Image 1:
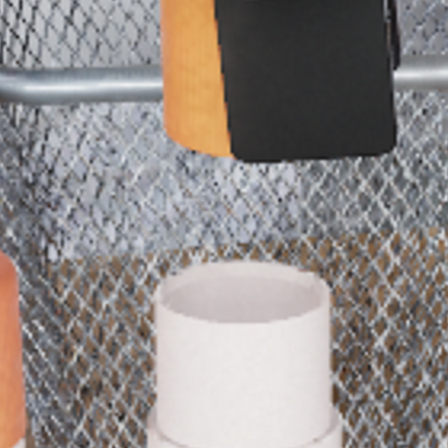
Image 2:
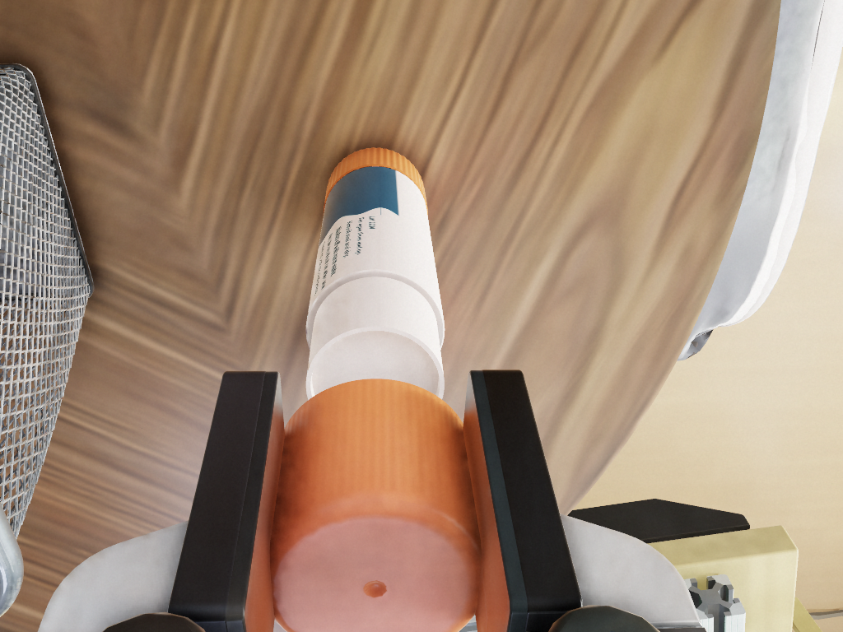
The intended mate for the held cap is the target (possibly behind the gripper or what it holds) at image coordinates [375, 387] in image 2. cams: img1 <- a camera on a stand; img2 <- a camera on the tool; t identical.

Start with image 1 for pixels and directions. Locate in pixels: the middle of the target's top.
(242, 291)
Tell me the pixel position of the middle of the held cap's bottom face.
(267, 126)
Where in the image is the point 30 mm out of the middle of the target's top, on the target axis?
(238, 83)
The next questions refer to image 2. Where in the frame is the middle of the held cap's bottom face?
(375, 457)
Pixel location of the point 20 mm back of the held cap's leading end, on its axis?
(375, 561)
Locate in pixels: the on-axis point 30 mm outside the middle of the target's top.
(375, 506)
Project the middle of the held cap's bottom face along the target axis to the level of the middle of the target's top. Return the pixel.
(375, 368)
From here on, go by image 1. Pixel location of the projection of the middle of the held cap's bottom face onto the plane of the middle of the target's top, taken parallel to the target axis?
(270, 291)
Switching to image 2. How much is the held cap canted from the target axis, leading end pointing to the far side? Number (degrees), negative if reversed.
-0.5
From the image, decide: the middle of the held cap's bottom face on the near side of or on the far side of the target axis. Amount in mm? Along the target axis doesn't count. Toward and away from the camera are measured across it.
Near side, 3.8 mm
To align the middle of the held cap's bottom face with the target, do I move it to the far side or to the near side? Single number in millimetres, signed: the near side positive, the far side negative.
-3.8
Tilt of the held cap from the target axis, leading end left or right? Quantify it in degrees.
Left, 0.2 degrees
